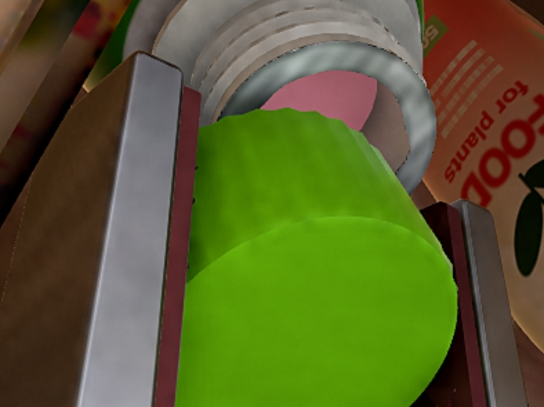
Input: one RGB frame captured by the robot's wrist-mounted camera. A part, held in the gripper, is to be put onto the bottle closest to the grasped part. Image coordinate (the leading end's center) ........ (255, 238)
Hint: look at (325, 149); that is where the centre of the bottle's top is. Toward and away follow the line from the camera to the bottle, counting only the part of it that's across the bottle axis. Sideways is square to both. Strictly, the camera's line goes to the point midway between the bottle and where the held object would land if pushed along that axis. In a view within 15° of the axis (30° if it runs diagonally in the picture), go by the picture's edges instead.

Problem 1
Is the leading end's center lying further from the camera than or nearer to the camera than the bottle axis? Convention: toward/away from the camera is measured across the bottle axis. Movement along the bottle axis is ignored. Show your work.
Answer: Leading end at (255, 238), bottle at (325, 149)
Gap along the axis ≈ 3.4 mm
Pushed straight on, it lands at (248, 219)
Its miss has a component of 31.3 px further from the camera
Scale that way ≈ 7.62 px/mm
Offset = 31.3 / 7.62 = 4.1 mm
Answer: further
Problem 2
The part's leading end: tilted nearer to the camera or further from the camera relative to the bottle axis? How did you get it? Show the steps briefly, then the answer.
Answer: Leading end at (255, 238)
10 mm back along its center line: (284, 306)
If it were straight, that would be at (278, 304)
The difference has a component of 4.6 px further from the camera
At about 8.09 px/mm, that's 4.6 / 8.09 = 0.6 mm
Its tail end leans asin(0.6 / 10) = 3° that way, so its leading end points nearer to the camera
Answer: nearer
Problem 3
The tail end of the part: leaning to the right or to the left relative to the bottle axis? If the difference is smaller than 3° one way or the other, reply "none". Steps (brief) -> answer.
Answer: Leading end at (255, 238)
10 mm back along its center line: (284, 306)
If it were straight, that would be at (278, 304)
The difference has a component of 4.2 px to the right
At about 10.68 px/mm, that's 4.2 / 10.68 = 0.4 mm
Its tail end leans asin(0.4 / 10) = 2° that way, so its leading end points to the left
Answer: none
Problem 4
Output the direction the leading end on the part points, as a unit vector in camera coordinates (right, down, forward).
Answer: [-0.28, -0.41, 0.87]
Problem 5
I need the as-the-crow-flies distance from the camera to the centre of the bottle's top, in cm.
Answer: 9.6 cm
